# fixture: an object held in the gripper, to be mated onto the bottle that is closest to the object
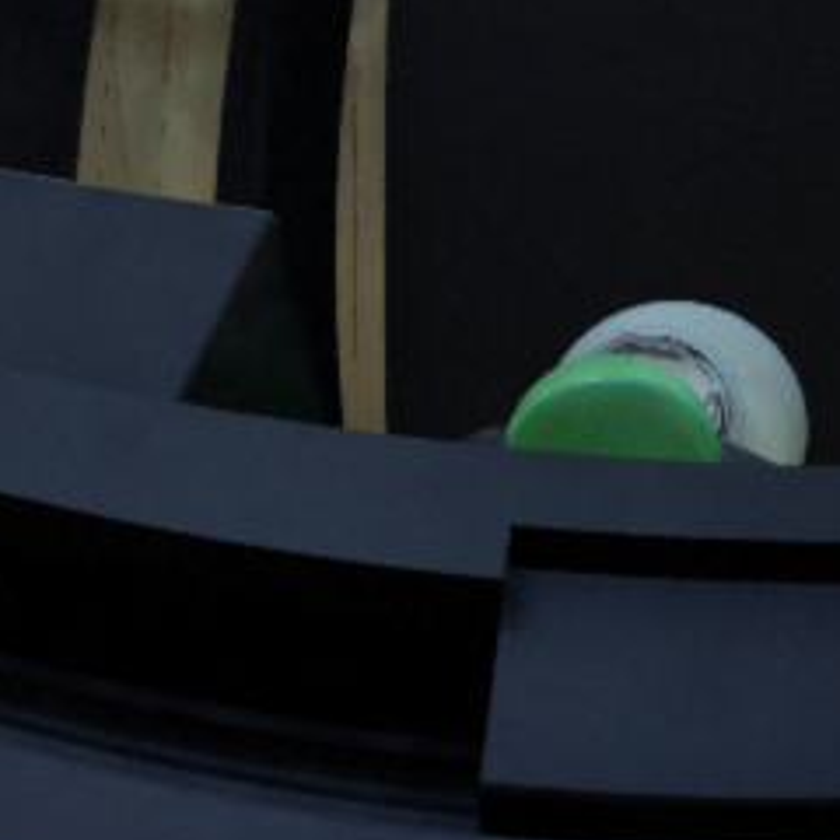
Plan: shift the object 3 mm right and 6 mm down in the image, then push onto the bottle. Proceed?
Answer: Not yet. That move goes the wrong way. Swing the object's back end 7 degrees left and 13 degrees up in the image, pivoting on its leading end. Move the object 3 mm right and 6 mm up in the image. Then slide it straight on.
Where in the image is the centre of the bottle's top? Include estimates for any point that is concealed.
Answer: (638, 407)
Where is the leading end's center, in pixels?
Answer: (610, 454)
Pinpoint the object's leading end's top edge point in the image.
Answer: (611, 353)
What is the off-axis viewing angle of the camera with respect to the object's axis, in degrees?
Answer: 12 degrees
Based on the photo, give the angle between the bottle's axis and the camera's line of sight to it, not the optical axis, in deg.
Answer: 6 degrees
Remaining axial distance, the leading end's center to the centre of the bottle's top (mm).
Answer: Hard to tell when looking along the axis: roughly 0 to 14 mm. A side view would settle it.
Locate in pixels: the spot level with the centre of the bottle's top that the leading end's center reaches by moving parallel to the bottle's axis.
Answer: (618, 456)
